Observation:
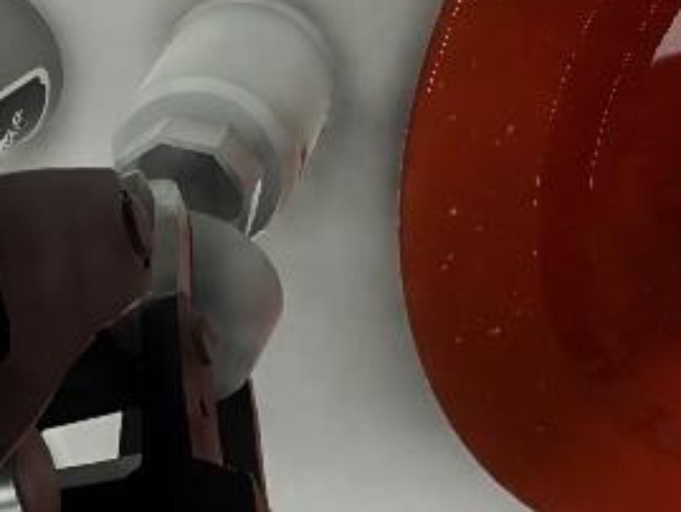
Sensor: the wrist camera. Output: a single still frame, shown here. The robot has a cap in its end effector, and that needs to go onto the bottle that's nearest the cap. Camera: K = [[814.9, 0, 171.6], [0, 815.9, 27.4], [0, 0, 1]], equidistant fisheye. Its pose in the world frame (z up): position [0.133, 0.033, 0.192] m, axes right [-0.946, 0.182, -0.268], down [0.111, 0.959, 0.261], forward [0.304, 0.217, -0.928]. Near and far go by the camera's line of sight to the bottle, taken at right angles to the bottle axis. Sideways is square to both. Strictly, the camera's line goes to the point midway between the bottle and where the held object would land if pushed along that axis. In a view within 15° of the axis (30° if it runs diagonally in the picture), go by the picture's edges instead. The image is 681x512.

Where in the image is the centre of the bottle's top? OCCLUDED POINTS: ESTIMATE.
(178, 204)

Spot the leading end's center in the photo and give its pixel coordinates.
(187, 288)

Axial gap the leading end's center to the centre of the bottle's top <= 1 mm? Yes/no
No

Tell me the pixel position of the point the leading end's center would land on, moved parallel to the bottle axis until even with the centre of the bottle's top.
(201, 259)

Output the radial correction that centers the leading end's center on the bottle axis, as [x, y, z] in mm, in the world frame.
[2.2, -11.1, 0.0]

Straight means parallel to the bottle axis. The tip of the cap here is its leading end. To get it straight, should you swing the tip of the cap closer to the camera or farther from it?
farther

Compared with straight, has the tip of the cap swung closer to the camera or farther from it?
closer

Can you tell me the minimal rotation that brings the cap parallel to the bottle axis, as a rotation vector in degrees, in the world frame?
[5, -3, 0]

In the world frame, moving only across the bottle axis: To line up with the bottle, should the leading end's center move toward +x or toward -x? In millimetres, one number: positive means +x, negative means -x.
2

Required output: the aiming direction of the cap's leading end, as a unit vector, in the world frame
[-0.05, -0.09, -0.99]

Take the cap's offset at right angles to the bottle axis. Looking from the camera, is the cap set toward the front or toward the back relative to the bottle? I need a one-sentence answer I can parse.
It is set toward the back.

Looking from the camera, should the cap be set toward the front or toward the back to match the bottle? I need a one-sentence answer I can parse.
It should be set toward the front.

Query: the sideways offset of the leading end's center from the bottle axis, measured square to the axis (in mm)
11
